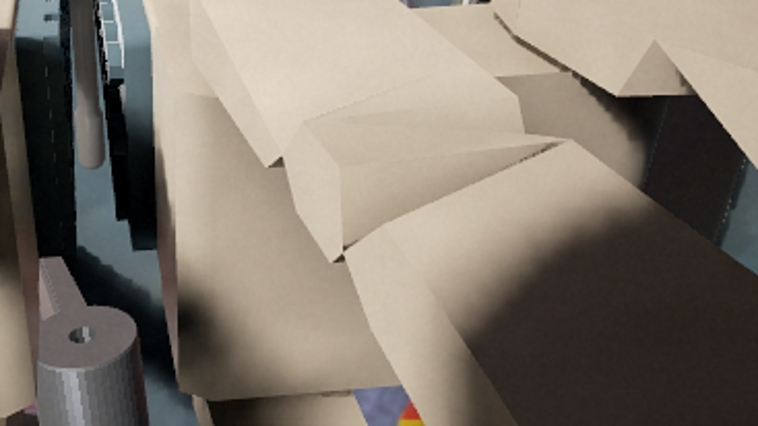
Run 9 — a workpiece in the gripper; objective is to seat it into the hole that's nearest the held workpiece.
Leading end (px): (92, 163)
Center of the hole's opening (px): (82, 334)
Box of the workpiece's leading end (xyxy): [78, 155, 106, 171]
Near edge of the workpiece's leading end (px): (93, 171)
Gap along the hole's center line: 0.0352 m
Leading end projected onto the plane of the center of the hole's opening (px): (119, 364)
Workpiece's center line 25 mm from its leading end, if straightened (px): (71, 5)
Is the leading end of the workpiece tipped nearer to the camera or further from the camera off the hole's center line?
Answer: Further
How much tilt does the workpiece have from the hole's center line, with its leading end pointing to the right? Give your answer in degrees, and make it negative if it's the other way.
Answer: -3
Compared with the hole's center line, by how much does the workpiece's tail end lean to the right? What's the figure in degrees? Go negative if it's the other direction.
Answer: 3
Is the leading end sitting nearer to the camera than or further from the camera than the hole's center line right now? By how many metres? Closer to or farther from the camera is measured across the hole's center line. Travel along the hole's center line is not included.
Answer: Nearer, 0.0104 m
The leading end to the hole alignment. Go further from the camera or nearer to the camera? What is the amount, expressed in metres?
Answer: Further, 0.0104 m
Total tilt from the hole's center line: 16 degrees
